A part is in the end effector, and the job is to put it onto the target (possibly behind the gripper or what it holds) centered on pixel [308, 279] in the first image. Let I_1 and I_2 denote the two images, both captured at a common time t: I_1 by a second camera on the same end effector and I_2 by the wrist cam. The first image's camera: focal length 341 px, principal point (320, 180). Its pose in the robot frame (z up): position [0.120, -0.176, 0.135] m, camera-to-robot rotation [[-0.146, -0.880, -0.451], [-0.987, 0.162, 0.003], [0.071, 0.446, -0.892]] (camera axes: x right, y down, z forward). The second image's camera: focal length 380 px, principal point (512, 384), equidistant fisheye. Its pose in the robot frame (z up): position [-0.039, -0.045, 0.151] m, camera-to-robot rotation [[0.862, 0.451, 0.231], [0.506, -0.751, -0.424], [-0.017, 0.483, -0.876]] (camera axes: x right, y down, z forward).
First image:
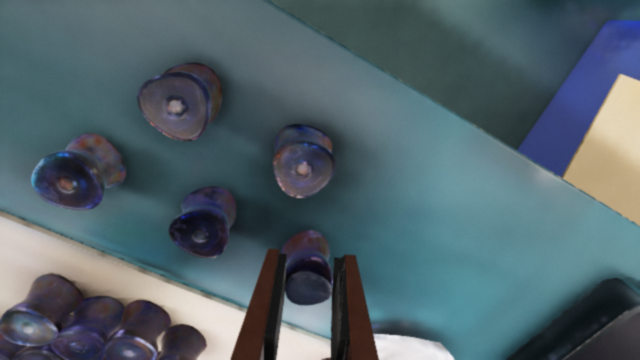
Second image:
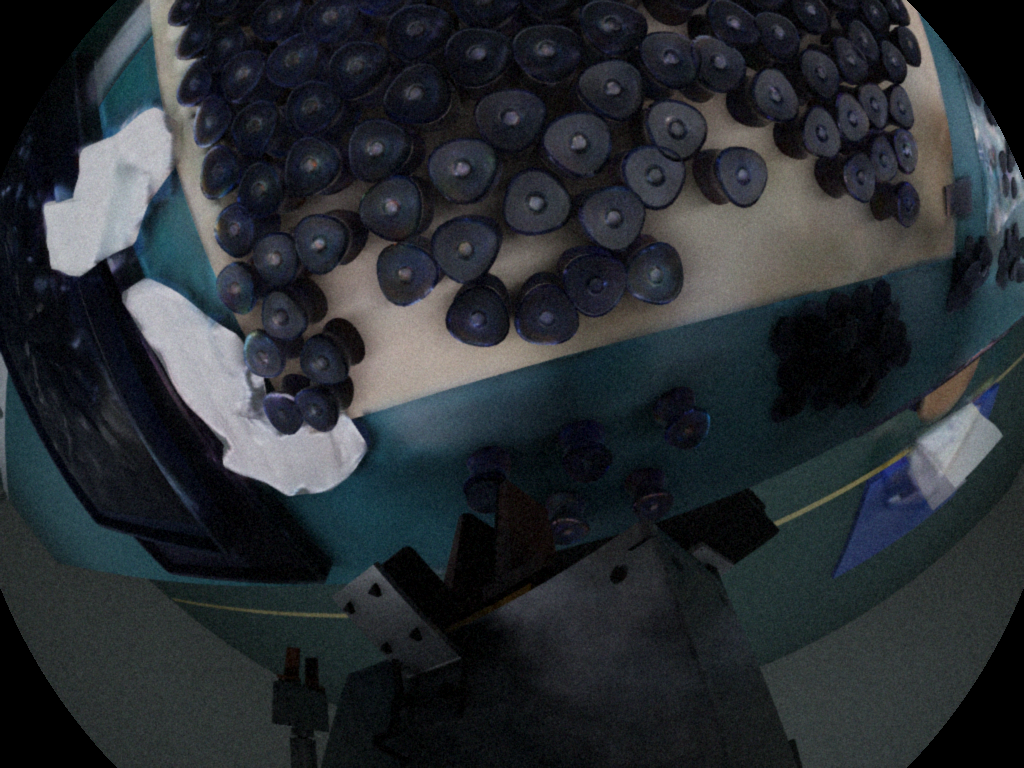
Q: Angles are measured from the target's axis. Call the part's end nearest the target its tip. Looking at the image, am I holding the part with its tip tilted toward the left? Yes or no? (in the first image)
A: No

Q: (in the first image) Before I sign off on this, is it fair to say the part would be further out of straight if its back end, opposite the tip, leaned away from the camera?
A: Yes

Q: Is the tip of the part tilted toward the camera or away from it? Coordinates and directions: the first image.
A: toward

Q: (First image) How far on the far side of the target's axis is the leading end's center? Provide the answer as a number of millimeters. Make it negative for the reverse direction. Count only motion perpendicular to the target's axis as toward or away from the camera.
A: 0.1
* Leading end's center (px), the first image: (307, 288)
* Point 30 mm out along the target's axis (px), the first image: (311, 339)
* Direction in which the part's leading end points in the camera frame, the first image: [0.02, -0.50, 0.87]
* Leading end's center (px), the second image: (487, 497)
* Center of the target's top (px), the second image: (487, 491)
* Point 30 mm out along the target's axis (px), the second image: (482, 540)
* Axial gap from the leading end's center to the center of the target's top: 4.7 mm
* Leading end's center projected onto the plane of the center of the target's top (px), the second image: (487, 490)
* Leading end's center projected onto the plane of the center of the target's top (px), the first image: (307, 280)
